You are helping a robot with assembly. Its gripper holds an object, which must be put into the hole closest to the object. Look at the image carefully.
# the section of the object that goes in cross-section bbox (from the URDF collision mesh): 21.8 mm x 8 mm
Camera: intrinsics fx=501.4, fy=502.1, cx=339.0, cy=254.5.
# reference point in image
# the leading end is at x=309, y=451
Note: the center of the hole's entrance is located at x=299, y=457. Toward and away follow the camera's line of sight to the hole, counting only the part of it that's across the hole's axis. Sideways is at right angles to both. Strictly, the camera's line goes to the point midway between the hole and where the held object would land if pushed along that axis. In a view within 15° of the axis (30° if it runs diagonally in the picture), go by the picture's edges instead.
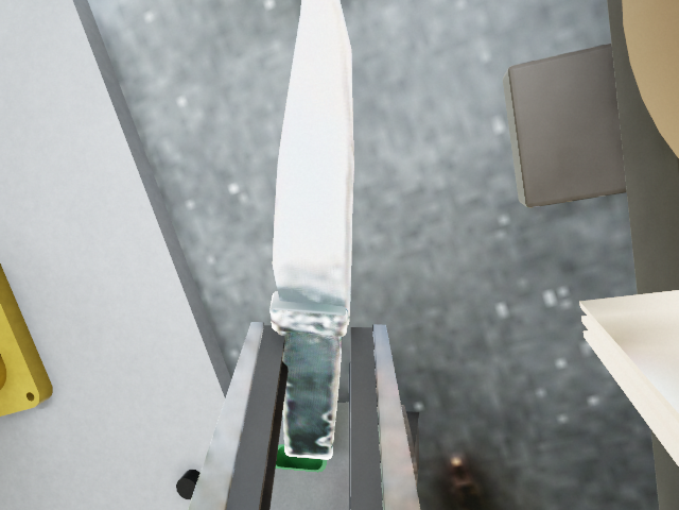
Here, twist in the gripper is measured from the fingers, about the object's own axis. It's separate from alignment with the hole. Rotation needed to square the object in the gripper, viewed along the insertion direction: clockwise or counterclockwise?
Counterclockwise
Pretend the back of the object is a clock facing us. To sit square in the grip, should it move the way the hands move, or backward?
It should move backward, 3°.
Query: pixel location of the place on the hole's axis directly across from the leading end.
x=292, y=446
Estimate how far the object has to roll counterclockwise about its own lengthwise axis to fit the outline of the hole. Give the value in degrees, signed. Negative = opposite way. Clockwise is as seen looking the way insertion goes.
-6
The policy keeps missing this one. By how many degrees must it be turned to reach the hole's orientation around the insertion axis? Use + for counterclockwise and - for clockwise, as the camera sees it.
-6°
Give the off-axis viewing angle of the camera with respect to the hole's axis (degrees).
29
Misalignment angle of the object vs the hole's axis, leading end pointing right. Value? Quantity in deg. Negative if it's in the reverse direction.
-13
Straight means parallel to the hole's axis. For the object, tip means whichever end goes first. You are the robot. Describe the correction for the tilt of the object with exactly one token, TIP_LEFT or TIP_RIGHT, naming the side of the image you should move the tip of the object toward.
TIP_RIGHT
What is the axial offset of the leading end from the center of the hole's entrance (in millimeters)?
12.2
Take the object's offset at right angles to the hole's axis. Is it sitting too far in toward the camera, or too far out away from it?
Too far in toward the camera
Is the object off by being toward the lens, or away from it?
Toward the lens, 6.9 mm.
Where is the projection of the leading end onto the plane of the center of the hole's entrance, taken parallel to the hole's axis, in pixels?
x=315, y=462
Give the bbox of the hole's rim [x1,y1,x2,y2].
[275, 446, 323, 470]
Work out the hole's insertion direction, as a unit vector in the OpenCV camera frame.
[0.21, 0.71, 0.68]
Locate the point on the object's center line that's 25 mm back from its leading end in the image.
x=309, y=424
